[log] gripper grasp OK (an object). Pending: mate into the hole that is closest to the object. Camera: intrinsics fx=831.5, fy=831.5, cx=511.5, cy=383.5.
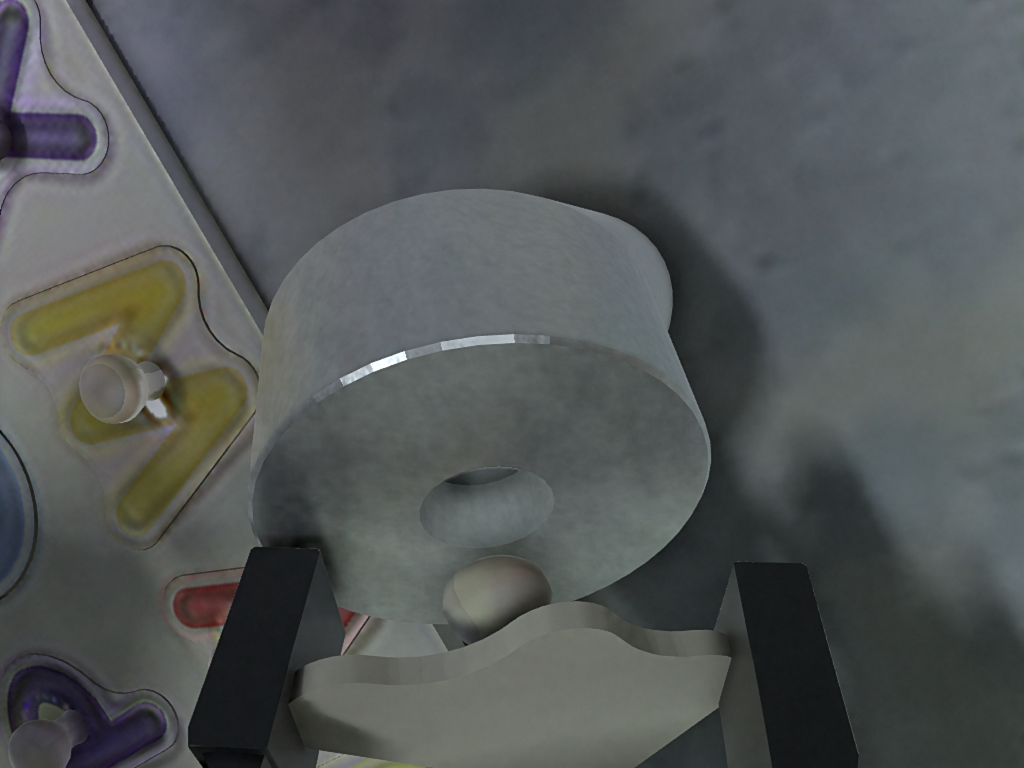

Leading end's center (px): (492, 574)
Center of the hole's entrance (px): (487, 509)
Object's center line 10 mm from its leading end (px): (506, 650)
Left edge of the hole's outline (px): (419, 520)
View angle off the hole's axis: 54.4°
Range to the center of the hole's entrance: 9.4 cm
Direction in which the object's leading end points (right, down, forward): [-0.16, -0.65, 0.75]
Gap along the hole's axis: 2.9 mm
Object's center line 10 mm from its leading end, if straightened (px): (504, 654)
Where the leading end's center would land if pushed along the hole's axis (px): (489, 553)
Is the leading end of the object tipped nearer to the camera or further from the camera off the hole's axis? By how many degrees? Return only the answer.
4.6° further
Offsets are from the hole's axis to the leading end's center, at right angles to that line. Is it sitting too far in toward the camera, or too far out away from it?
Too far out away from it
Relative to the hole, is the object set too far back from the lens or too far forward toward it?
Too far back from the lens, 8.8 mm.
